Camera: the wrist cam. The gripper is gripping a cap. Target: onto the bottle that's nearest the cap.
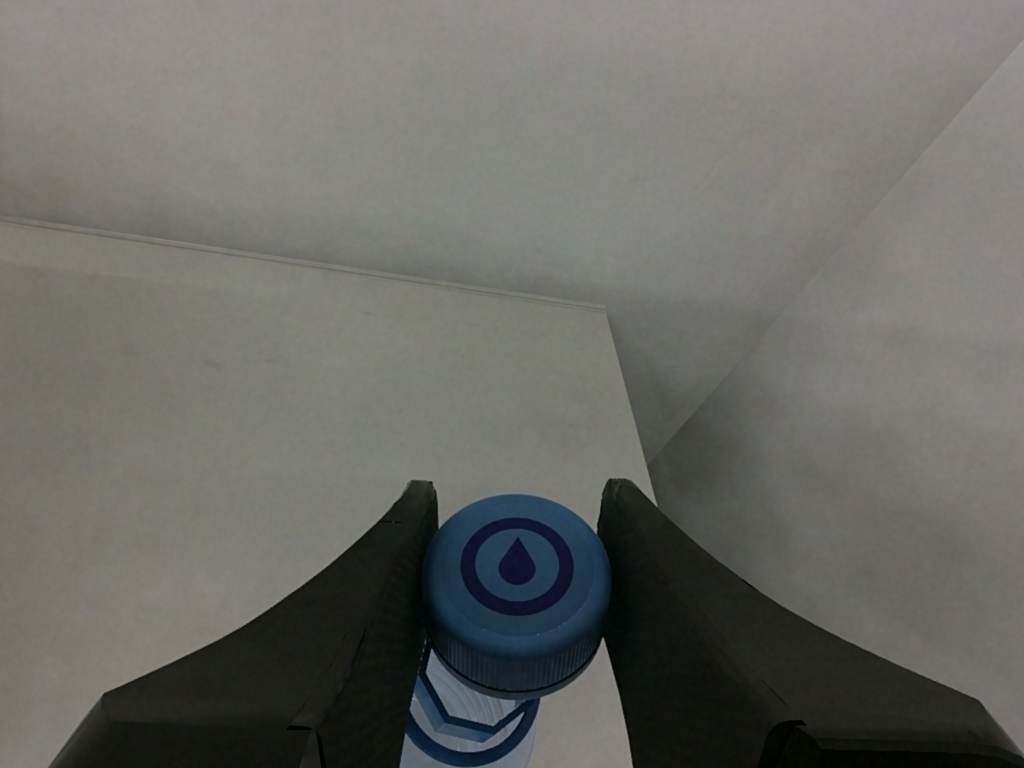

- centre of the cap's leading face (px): (514, 607)
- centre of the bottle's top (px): (481, 661)
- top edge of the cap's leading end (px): (514, 533)
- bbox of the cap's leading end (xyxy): [424, 533, 604, 701]
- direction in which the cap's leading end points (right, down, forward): [-0.02, 0.77, 0.63]
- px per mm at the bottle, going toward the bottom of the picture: 5.4
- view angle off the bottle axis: 19°
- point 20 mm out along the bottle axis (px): (508, 632)
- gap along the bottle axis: 23 mm
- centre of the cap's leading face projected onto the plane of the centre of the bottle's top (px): (483, 644)

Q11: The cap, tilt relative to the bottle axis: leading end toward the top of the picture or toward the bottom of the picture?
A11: down

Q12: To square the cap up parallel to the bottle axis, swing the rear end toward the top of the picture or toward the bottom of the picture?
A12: down

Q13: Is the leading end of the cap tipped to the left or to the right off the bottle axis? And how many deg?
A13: right, 14°

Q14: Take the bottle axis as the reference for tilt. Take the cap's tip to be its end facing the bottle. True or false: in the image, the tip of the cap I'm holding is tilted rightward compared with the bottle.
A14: True

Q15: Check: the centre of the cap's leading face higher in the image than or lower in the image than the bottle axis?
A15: higher

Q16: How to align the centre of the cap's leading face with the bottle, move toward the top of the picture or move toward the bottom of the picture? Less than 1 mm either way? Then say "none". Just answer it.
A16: down
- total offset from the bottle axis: 3 mm
